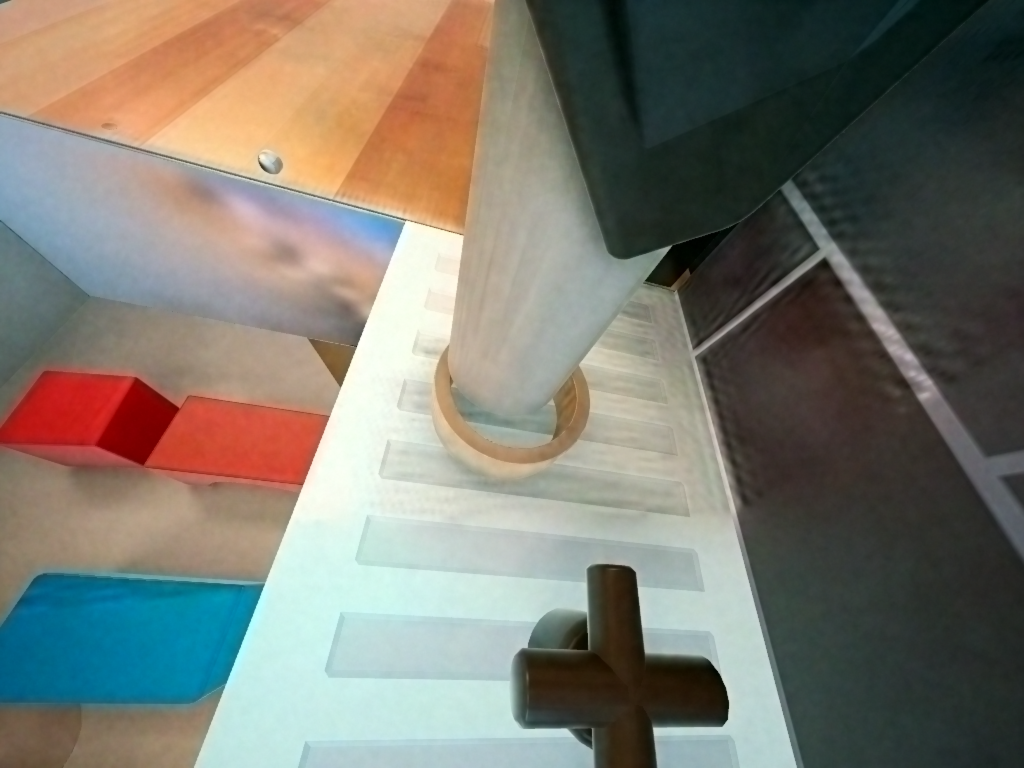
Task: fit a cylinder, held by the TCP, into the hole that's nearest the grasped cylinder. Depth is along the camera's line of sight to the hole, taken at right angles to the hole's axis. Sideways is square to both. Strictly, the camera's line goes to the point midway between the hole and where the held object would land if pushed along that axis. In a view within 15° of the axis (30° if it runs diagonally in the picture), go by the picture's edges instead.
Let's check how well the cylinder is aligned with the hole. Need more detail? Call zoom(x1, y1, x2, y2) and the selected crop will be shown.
zoom(280, 60, 750, 530)
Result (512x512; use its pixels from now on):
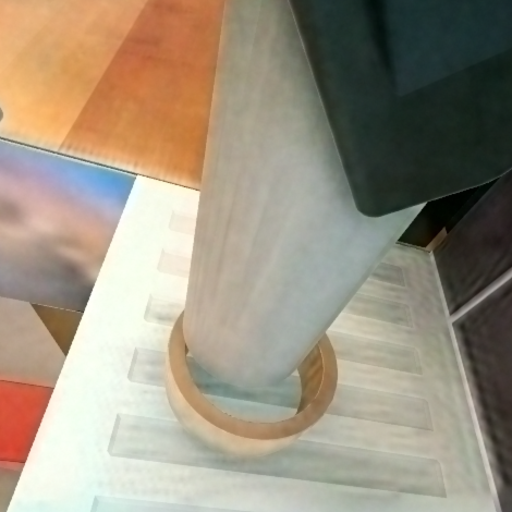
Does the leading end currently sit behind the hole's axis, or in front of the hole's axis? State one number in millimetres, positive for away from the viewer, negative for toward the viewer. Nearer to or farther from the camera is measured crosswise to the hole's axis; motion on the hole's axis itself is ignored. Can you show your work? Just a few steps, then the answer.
Leading end at (246, 330), hole at (257, 354)
Gap along the axis ≈ 1.9 mm
Pushed straight in, it lands at (244, 334)
Its miss has a component of 11.6 px away from the viewer
Scale that way ≈ 3.56 px/mm
Offset = 11.6 / 3.56 = 3.3 mm
Final answer: +3.3
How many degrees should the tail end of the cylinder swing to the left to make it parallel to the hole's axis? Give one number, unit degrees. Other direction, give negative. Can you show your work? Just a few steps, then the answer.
Leading end at (246, 330)
30 mm back along its center line: (287, 232)
If it were straight, that would be at (290, 231)
The difference has a component of 1.5 px to the left
At about 6.22 px/mm, that's 1.5 / 6.22 = 0.2 mm
Its tail end leans asin(0.2 / 30) = 0° that way
Final answer: 0
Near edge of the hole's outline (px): (229, 414)
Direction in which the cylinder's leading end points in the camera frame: [-0.24, 0.47, 0.85]
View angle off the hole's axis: 33 degrees
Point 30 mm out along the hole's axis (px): (306, 264)
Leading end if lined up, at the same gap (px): (259, 350)
